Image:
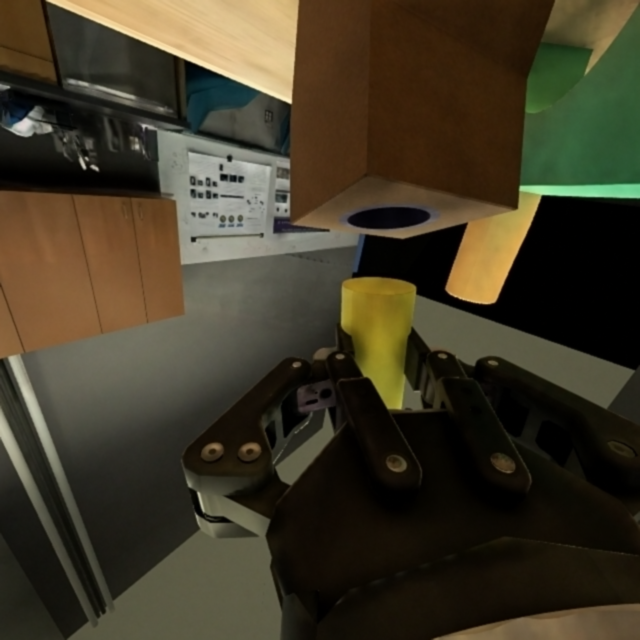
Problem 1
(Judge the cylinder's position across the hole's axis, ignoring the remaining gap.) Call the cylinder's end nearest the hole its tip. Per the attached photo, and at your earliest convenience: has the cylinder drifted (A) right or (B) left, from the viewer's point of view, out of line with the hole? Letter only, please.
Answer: B
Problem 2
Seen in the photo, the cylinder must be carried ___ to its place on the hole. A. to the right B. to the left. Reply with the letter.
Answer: A
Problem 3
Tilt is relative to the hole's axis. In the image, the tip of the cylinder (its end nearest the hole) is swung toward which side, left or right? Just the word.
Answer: right
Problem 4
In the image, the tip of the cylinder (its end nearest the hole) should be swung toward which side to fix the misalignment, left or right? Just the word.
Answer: left
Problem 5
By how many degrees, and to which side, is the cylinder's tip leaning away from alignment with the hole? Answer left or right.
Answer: 3 degrees, right
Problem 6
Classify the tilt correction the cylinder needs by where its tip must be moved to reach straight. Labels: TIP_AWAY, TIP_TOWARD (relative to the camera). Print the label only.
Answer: TIP_AWAY
